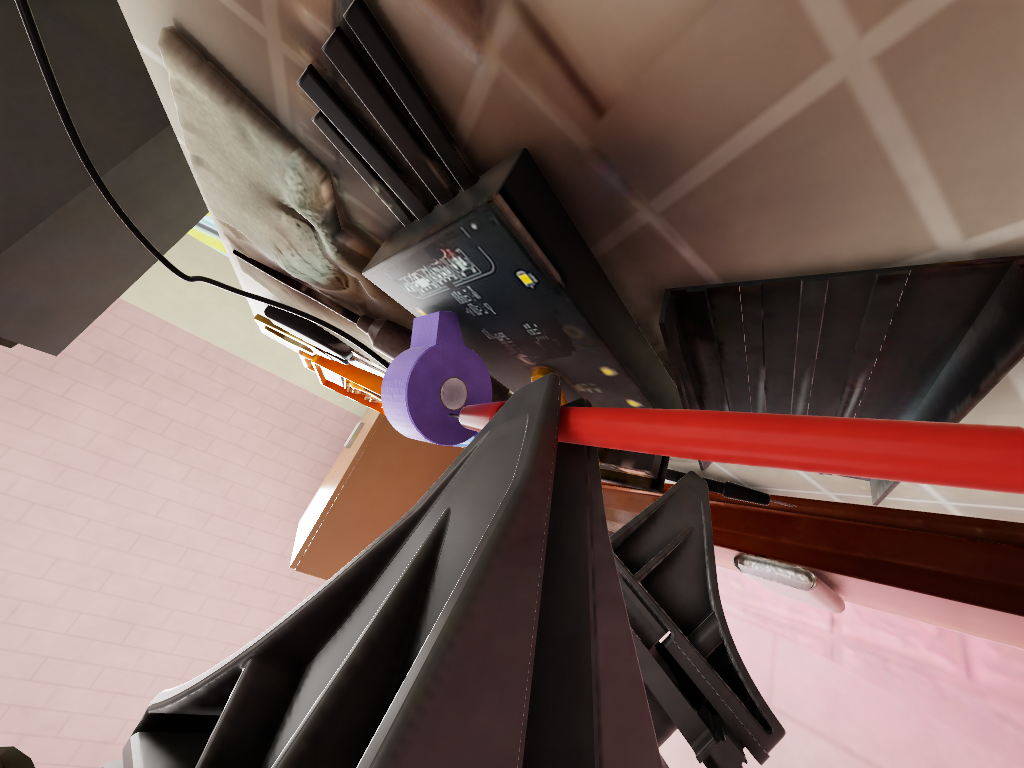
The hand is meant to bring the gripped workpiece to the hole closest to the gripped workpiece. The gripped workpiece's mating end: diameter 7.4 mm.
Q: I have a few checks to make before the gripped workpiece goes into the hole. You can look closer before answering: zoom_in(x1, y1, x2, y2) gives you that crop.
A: zoom_in(410, 330, 530, 450)
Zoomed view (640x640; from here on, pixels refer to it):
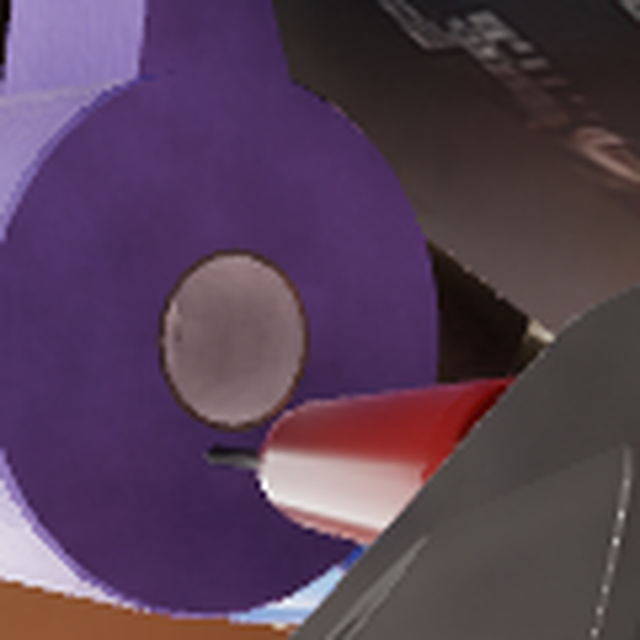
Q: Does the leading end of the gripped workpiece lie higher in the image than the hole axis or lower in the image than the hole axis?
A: Lower
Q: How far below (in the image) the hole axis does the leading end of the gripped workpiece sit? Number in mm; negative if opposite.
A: 8
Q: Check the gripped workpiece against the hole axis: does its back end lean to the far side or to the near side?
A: Near side
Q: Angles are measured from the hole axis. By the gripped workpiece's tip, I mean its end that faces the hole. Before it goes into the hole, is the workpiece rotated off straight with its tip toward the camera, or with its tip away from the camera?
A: It's rotated with its tip away from the camera.
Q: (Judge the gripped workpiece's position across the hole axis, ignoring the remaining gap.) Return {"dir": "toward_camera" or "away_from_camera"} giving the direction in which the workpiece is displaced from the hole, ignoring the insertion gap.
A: {"dir": "toward_camera"}
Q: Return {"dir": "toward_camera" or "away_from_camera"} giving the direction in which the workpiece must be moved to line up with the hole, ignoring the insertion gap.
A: {"dir": "away_from_camera"}
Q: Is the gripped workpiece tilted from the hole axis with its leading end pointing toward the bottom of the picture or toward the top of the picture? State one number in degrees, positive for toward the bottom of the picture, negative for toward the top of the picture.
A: 1.4
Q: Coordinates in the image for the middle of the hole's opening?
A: (235, 340)
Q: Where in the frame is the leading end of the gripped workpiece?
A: (206, 455)
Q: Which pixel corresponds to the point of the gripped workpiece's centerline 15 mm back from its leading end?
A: (321, 463)
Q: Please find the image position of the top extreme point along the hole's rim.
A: (242, 256)
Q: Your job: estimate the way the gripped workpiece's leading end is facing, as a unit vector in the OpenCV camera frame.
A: [-0.60, 0.04, 0.80]
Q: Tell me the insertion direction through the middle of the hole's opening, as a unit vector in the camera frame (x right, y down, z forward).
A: [-0.71, 0.00, 0.71]
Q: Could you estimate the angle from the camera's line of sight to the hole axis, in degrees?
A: 35.4
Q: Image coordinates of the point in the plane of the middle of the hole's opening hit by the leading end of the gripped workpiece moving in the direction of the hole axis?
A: (191, 453)
